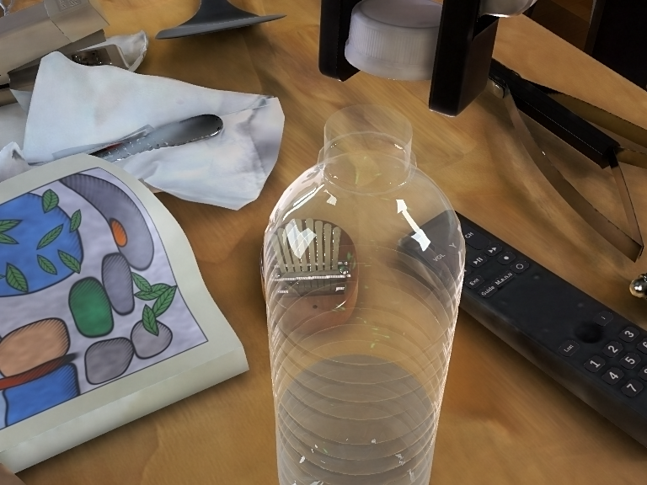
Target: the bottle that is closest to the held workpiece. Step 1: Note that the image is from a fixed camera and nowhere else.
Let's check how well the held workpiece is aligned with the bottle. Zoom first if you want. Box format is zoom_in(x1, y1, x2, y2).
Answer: zoom_in(280, 0, 540, 260)
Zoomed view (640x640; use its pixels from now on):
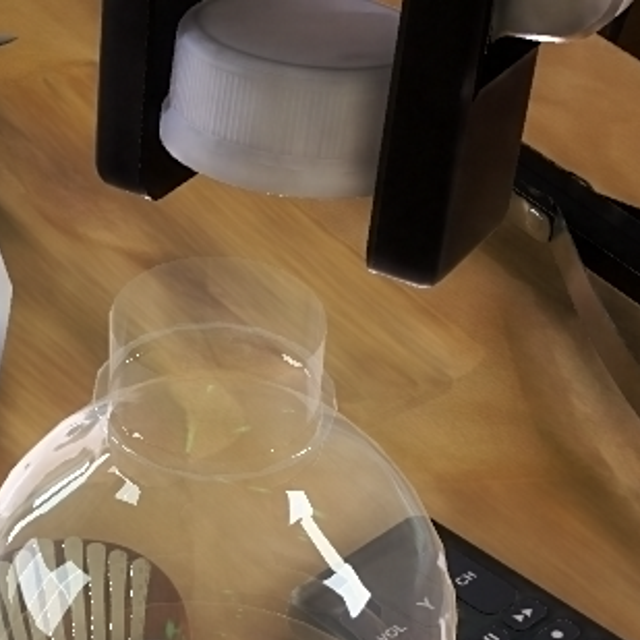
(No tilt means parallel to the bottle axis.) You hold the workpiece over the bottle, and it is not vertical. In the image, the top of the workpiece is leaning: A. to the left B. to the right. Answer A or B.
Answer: B
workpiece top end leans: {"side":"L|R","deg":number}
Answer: {"side":"R","deg":3}
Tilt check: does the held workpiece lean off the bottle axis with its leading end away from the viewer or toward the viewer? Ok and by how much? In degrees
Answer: toward, 10°
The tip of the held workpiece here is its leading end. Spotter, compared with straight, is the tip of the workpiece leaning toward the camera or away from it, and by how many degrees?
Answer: Toward the camera, 10°
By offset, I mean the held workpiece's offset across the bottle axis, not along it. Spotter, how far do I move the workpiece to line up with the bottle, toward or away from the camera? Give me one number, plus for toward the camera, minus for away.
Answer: +3.2 mm
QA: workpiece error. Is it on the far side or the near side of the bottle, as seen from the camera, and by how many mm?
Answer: Far side, 3.2 mm
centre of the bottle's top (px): (214, 389)
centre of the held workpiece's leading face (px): (296, 144)
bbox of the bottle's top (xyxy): [93, 316, 338, 469]
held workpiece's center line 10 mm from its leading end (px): (308, 48)
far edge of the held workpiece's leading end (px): (296, 94)
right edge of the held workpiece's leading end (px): (434, 157)
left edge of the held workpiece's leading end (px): (158, 130)
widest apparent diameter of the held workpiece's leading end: 276 px
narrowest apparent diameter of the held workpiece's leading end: 103 px
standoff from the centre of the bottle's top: 0.0300 m
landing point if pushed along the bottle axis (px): (279, 375)
